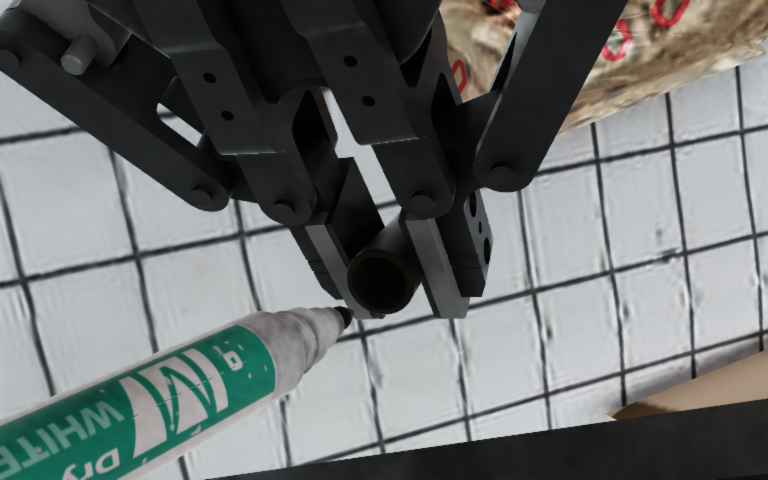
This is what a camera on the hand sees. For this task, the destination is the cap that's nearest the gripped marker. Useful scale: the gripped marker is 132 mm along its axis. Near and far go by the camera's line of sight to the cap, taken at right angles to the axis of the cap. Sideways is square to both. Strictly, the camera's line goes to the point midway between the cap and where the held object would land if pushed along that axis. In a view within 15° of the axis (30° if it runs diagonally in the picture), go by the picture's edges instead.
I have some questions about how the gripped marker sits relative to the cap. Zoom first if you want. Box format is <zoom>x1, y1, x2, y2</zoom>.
<zoom>230, 170, 480, 420</zoom>
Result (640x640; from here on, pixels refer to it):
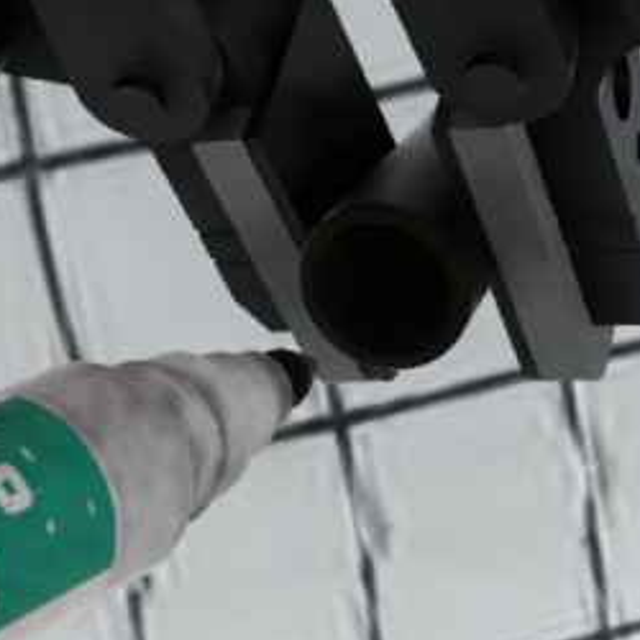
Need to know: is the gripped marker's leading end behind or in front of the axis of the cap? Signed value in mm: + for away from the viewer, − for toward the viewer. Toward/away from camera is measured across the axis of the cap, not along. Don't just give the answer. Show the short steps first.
Leading end at [311, 364], cap at [381, 290]
Gap along the axis ≈ 19.4 mm
Pushed straight in, it lands at [388, 267]
Its miss has a component of 22.4 px toward the viewer
Scale that way ≈ 9.79 px/mm
Offset = 22.4 / 9.79 = 2.3 mm
=> -2.3
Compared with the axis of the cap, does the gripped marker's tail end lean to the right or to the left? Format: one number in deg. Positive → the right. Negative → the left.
-14
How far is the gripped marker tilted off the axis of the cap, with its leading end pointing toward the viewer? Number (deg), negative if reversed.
-1
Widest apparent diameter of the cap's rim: 147 px
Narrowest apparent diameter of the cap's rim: 125 px
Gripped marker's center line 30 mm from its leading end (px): [83, 478]
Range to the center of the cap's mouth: 20.3 cm
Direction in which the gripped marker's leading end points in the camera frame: [0.49, -0.19, 0.85]
